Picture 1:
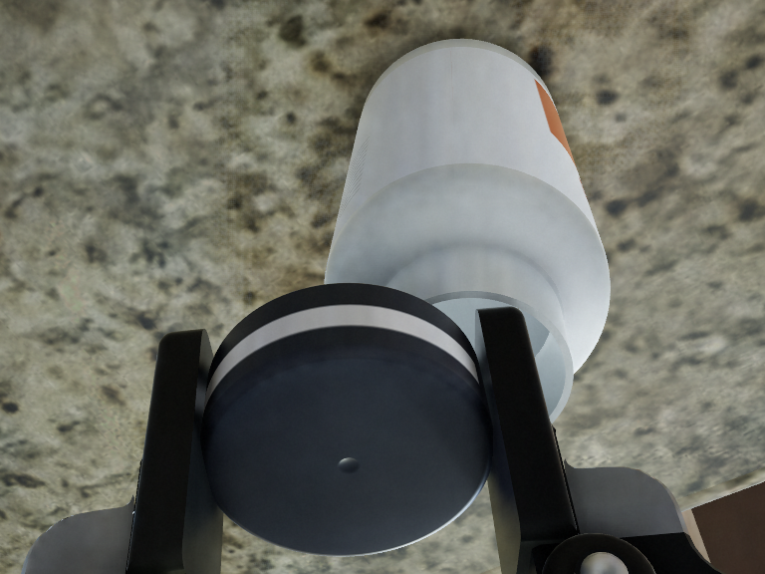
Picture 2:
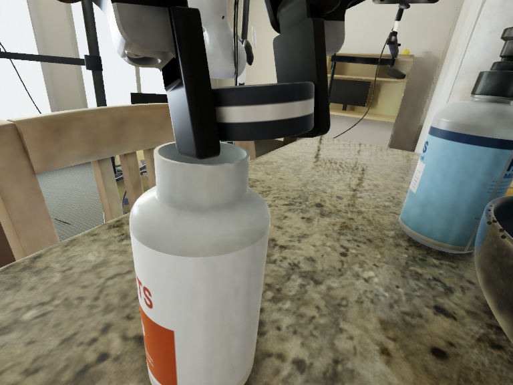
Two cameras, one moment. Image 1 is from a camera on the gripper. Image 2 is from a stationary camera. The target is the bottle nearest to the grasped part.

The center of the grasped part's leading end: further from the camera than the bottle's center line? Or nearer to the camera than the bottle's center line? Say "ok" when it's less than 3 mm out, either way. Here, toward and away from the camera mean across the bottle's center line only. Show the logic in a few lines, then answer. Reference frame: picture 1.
Picture 1: leading end at (345, 392), bottle at (469, 378)
Picture 2: leading end at (256, 129), bottle at (203, 151)
Let g be the gap along the axis, d the offset away from picture 1's camera, and s the offset to the right in picture 1
s ≈ -18.4 mm
In picture 1 it looks 1.3 mm out along the axis: 0.6 g + 0.79 d + 0.09 s = 1.3
In picture 2 it looks 8.2 mm out along the axis: 0.97 g + 0.25 d - 0.08 s = 8.2
Solving: g = 7.4 mm, d = -1.9 mm
Answer: ok

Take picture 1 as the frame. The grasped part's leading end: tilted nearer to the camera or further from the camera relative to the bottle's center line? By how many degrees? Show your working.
If it were straight, the grasped part would be seen about 38° from end-on
It's seen about 42° from end-on
Its rear end leans 42 - 38 = 4° further from the camera, so its leading end points nearer to the camera
Answer: nearer, 4 degrees

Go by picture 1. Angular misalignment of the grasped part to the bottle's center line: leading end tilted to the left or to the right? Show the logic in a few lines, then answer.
Leading end at (345, 392)
10 mm back along its center line: (347, 441)
If it were straight, that would be at (338, 437)
The difference has a component of 8.9 px to the right
At about 7.31 px/mm, that's 8.9 / 7.31 = 1.2 mm
Its rear end leans asin(1.2 / 10) = 7° that way, so its leading end points to the left
Answer: left
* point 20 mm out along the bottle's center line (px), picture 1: (473, 468)
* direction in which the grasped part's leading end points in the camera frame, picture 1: [-0.06, -0.58, 0.82]
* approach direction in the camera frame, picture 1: [0.06, -0.51, 0.86]
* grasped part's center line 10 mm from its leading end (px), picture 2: (254, 99)
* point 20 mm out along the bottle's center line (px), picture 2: (203, 87)
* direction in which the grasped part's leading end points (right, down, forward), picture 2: [0.06, 0.92, 0.39]
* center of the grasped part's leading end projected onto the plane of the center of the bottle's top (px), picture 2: (254, 150)
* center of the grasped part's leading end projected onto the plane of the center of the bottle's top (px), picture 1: (350, 362)
